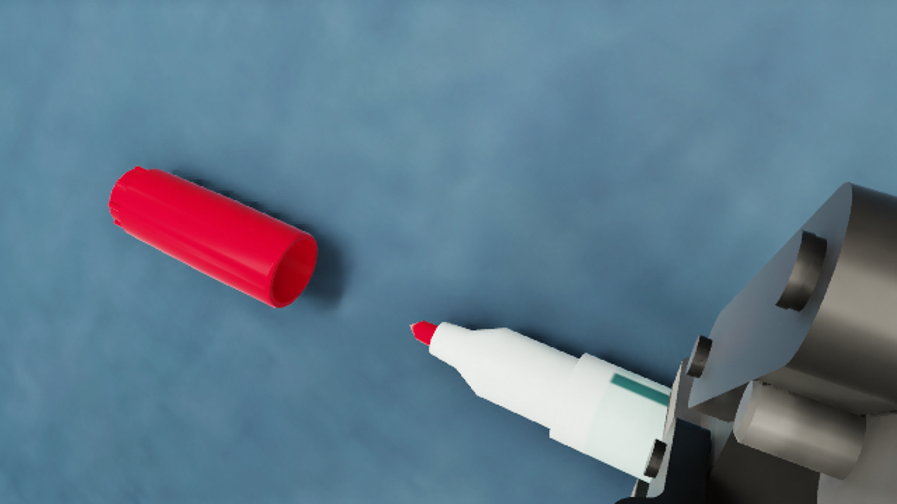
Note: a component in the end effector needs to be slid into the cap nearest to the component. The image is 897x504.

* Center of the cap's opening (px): [294, 271]
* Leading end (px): [409, 325]
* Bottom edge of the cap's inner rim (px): [278, 302]
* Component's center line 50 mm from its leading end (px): [648, 430]
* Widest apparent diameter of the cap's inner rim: 69 px
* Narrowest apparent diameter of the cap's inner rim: 32 px
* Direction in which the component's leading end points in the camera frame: [-0.87, -0.35, 0.34]
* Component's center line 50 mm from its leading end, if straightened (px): [646, 436]
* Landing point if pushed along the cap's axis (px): [298, 273]

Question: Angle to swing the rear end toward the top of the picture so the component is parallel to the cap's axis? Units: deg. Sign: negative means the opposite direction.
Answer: -1

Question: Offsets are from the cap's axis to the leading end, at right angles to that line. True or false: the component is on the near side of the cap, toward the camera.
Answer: False

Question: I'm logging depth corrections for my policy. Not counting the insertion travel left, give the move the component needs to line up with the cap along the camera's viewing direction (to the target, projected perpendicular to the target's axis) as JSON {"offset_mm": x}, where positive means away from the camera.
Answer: {"offset_mm": -2}
